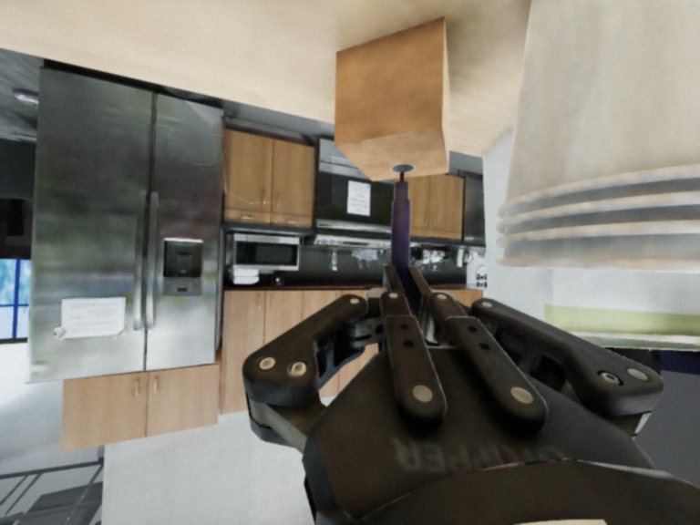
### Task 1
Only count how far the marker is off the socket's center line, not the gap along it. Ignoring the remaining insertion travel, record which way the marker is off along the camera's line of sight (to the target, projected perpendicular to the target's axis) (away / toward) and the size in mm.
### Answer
Toward, 3.3 mm
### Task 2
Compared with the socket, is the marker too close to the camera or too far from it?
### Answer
Too close
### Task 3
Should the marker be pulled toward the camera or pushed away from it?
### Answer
pushed
